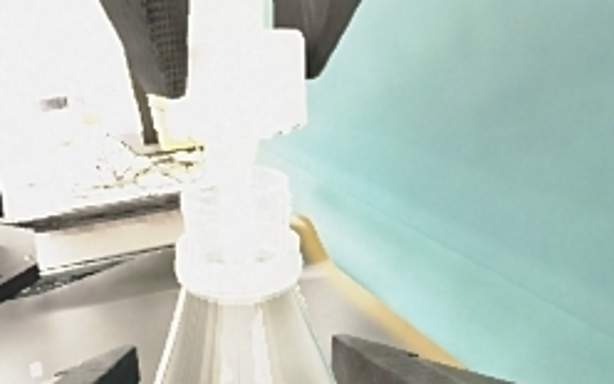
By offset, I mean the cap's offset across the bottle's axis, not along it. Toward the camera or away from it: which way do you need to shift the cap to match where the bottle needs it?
Away
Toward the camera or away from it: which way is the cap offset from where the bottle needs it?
Toward
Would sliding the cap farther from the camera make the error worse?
No
